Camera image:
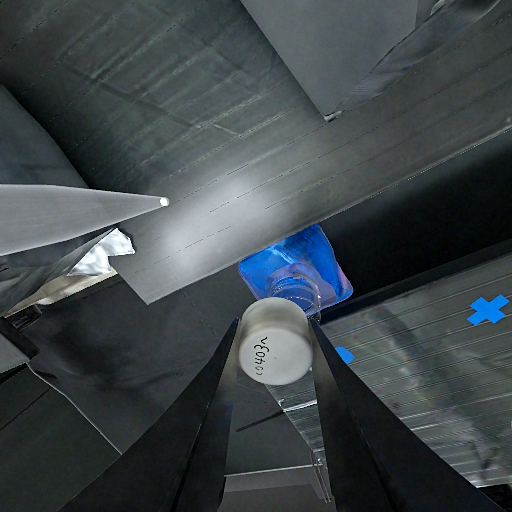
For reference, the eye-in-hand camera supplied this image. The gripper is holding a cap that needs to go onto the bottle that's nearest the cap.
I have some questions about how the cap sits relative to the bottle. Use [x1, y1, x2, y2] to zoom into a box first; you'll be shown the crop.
[230, 260, 380, 410]
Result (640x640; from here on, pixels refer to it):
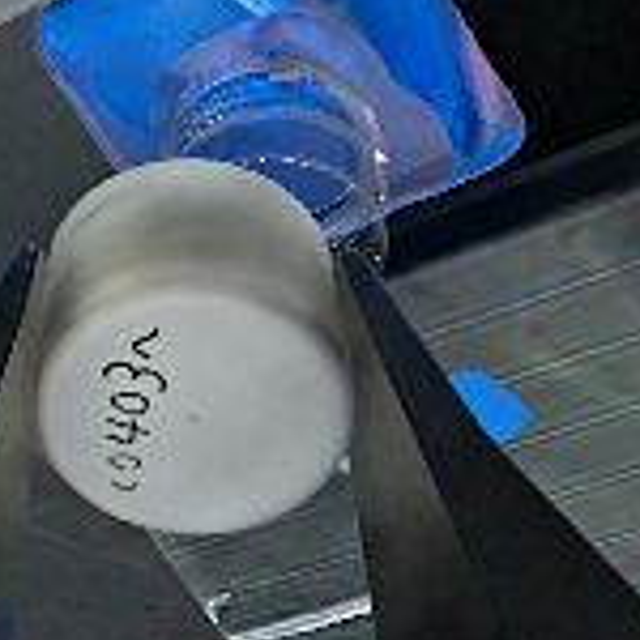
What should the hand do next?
Swing the cap's tail end 3° left, pivoting on its leading end. Shift the cap 11.8 mm right. Then guide it straight on.
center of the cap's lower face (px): (188, 282)
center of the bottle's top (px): (270, 252)
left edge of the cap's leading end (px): (46, 283)
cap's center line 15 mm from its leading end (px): (191, 356)
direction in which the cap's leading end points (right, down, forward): [0.05, -0.35, 0.94]
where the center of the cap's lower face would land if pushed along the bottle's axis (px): (190, 252)
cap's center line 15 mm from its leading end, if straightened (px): (184, 359)
